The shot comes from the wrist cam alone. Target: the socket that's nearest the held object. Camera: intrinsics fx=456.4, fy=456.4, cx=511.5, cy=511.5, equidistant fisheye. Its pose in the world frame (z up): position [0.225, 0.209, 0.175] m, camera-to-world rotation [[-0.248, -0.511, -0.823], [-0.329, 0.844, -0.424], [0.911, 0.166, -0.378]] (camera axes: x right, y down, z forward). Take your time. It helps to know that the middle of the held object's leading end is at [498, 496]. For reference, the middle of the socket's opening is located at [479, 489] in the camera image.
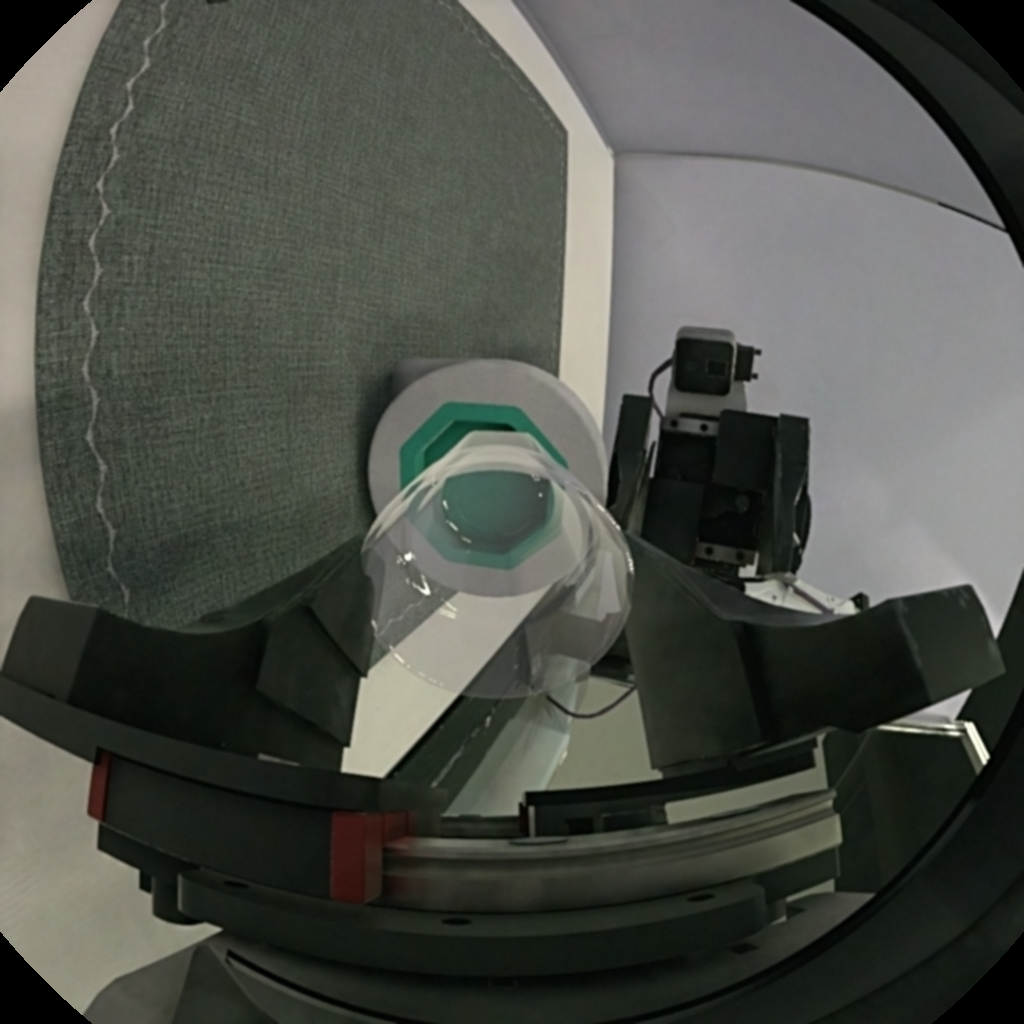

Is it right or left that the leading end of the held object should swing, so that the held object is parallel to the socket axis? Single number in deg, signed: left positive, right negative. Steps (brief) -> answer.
Leading end at [498, 496]
50 mm back along its center line: [496, 541]
If it were straight, that would be at [467, 539]
The difference has a component of 29.1 px right
At about 2.61 px/mm, that's 29.1 / 2.61 = 11.1 mm
Its back end leans asin(11.1 / 50) = 13° that way, so its leading end points left
=> -13
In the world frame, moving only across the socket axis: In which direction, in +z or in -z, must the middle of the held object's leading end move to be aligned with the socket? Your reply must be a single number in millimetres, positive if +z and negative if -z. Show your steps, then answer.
Move right ≈ -11.2 mm, along [-0.12, -0.18, 0.98]
Move down in the image ≈ -0.1 mm, along [-0.78, 0.63, 0.02]
z: -11.2 × 0.98 + -0.1 × 0.02 = -11.0 mm
=> -11.0
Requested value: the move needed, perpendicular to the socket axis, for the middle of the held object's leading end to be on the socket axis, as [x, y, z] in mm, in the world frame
[1.4, 2.0, -10.9]
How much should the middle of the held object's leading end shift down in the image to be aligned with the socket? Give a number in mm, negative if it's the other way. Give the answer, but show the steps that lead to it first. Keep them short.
Leading end at [498, 496], socket at [479, 489]
Gap along the axis ≈ 6.8 mm
Pushed straight in, it lands at [501, 491]
Its miss has a component of 0.1 px down in the image
Scale that way ≈ 1.94 px/mm
Offset = 0.1 / 1.94 = 0.1 mm
=> -0.1
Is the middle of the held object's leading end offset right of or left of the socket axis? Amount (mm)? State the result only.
Right, 11.2 mm
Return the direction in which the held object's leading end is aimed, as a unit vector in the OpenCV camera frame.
[-0.02, -0.37, 0.93]
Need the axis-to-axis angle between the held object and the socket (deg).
13°
